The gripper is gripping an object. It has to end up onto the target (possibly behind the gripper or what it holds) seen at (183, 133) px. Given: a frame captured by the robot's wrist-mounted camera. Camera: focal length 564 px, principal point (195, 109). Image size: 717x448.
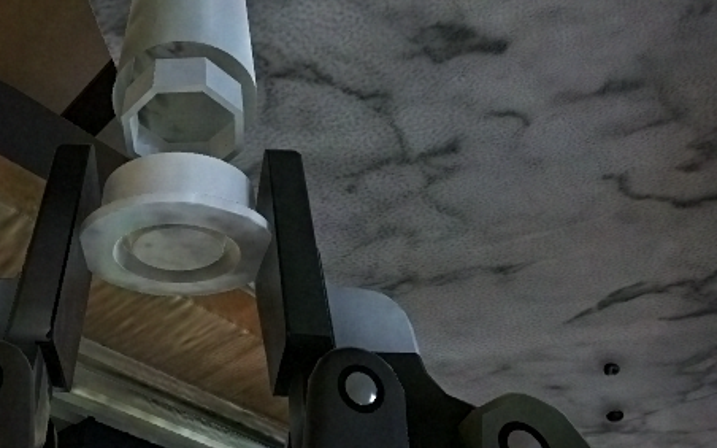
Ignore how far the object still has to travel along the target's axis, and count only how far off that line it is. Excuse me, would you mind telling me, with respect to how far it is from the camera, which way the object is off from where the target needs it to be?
Too far from the camera
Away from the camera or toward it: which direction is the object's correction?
Toward the camera.
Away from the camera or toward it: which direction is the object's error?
Away from the camera.
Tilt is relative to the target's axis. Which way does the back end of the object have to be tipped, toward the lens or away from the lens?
Toward the lens
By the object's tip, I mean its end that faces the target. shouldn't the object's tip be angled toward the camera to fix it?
no
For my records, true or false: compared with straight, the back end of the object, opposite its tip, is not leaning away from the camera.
False
